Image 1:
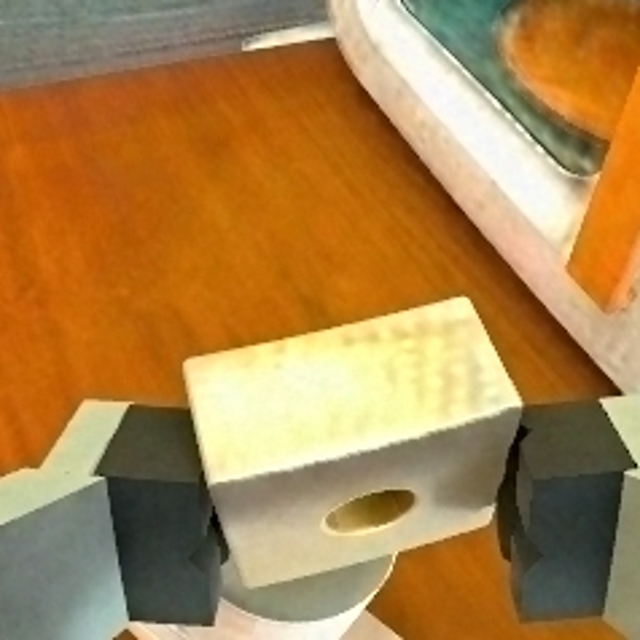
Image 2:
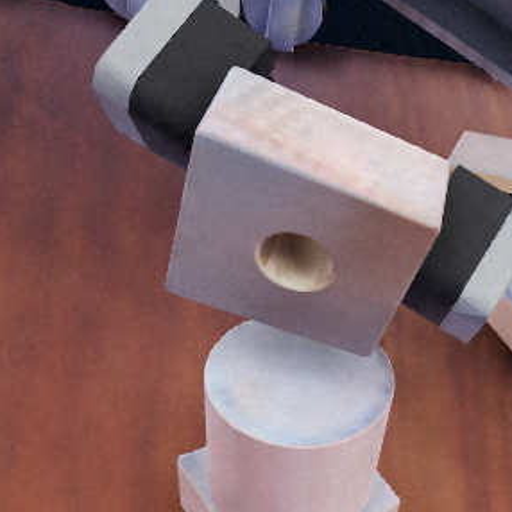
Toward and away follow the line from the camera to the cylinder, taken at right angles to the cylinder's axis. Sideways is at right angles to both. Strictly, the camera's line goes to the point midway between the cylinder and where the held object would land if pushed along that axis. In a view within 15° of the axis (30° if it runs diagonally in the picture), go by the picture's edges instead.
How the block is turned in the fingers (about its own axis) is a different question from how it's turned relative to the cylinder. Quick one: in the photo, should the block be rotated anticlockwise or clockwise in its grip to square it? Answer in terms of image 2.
It should be rotated clockwise in its grip.
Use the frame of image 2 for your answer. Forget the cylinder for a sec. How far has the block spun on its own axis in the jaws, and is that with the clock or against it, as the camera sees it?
16.3 degrees against the clock
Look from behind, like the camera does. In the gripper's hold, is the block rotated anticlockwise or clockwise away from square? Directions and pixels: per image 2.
It's rotated anticlockwise by 16.3 degrees.
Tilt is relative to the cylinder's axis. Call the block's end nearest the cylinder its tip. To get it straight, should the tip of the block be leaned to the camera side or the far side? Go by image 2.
Lean it 5.9° to the camera side.
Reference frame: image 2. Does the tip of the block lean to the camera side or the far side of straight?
It leans to the far side, by 5.9°.
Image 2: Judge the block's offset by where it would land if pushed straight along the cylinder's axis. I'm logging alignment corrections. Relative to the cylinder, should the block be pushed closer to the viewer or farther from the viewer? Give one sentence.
It should be pushed closer to the viewer.
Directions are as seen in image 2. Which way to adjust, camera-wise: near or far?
Near.
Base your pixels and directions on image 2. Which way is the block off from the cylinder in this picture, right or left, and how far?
Left, 3.9 mm
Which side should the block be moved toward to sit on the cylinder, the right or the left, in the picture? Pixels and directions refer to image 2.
right
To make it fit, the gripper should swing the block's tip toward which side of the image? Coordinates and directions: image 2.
Right
